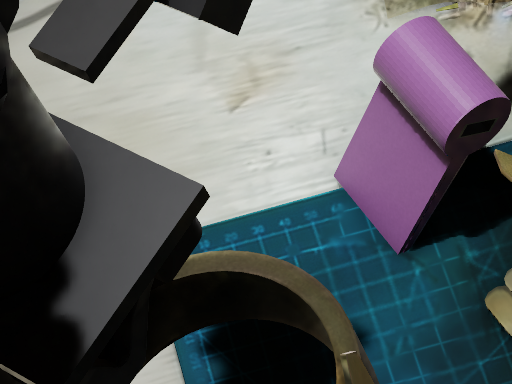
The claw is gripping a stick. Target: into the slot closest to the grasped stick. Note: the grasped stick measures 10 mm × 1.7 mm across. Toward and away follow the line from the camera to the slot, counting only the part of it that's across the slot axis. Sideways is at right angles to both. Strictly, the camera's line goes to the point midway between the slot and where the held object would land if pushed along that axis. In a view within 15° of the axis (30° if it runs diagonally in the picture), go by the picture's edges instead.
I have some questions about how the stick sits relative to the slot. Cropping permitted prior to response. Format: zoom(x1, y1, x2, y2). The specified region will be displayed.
zoom(412, 110, 512, 210)
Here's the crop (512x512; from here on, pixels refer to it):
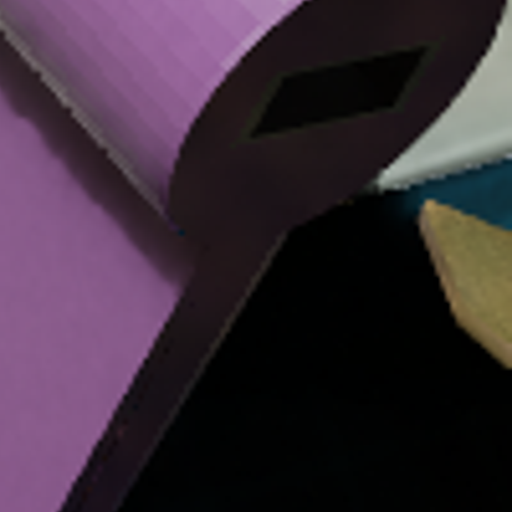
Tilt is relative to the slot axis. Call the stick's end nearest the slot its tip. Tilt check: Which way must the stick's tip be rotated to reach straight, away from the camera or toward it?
The tip must be rotated 3° toward the camera.
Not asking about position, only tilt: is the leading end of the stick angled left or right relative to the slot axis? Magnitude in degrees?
left, 6°
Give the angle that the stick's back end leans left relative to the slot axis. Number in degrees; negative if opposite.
-6
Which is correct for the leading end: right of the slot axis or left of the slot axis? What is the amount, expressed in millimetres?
left, 1 mm
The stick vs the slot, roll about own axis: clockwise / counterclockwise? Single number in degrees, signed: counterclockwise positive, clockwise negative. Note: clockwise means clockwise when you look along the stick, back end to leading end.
11
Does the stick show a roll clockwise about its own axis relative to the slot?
no
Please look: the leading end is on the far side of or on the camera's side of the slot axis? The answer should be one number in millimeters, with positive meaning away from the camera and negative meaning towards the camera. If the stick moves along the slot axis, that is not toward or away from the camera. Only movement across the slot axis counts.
2
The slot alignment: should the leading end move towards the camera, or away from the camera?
towards
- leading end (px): (424, 211)
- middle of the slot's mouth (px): (339, 91)
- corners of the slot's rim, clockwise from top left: (284, 76), (429, 45), (392, 107), (248, 138)
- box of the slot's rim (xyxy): [248, 45, 429, 138]
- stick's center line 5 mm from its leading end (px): (474, 255)
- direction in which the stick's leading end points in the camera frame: [-0.59, -0.59, 0.54]
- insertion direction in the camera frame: [-0.54, -0.69, 0.48]
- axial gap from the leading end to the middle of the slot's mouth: 10 mm
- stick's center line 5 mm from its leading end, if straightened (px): (470, 262)
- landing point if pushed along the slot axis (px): (335, 110)
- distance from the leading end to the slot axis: 2 mm
